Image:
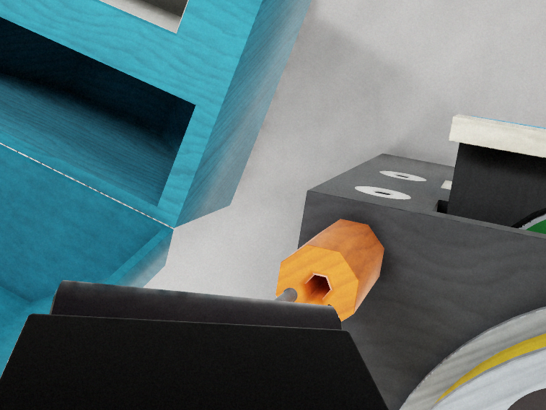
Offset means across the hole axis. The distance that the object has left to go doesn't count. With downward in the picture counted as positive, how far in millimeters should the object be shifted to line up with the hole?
+4.4 mm
